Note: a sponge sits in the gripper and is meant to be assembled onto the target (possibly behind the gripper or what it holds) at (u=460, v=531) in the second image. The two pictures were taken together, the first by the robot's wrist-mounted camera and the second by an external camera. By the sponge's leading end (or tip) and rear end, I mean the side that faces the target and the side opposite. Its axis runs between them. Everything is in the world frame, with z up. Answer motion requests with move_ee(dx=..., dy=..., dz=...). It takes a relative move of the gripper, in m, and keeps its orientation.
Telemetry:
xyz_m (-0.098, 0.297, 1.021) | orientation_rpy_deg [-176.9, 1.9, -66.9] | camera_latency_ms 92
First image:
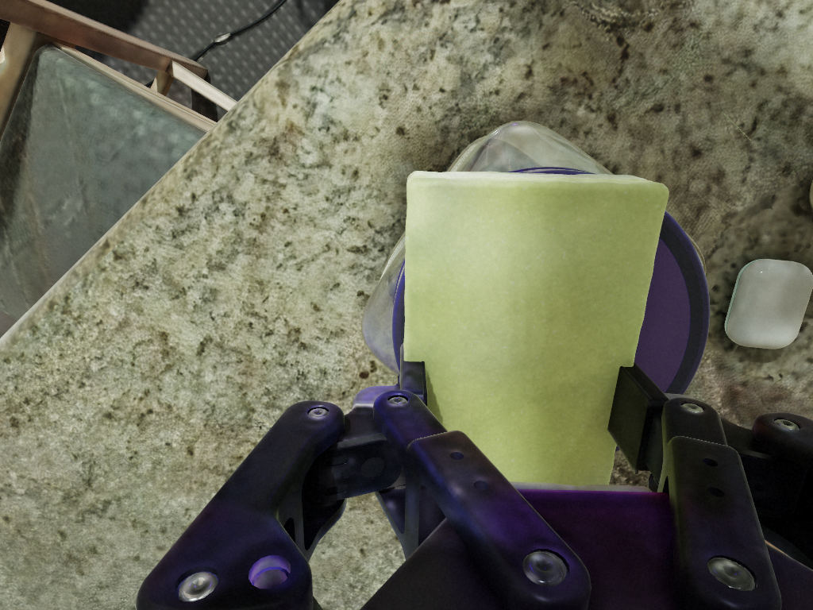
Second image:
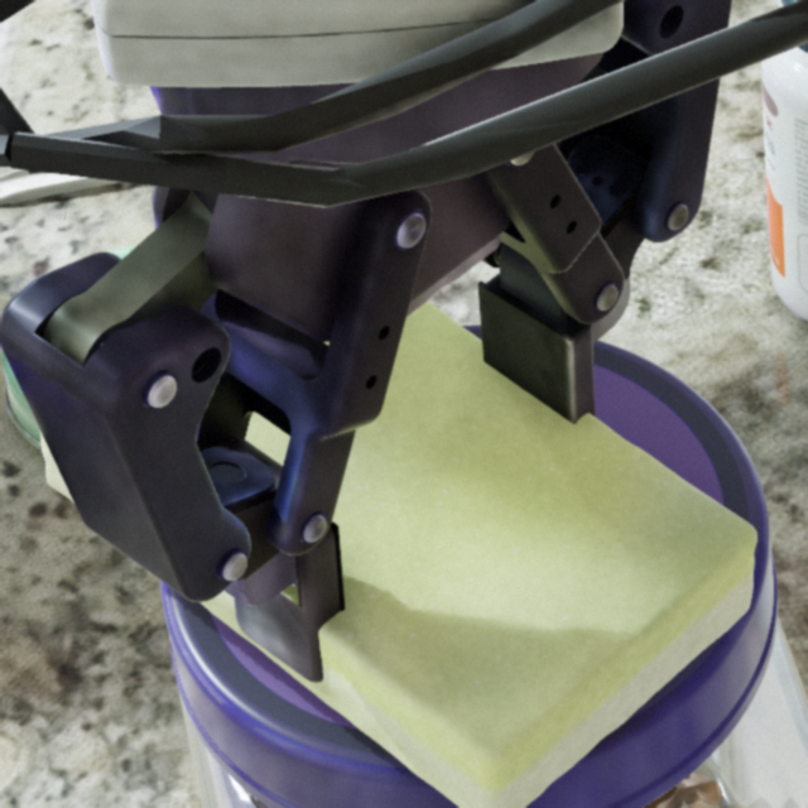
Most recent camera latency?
92 ms

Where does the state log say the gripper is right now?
(-0.098, 0.297, 1.021)
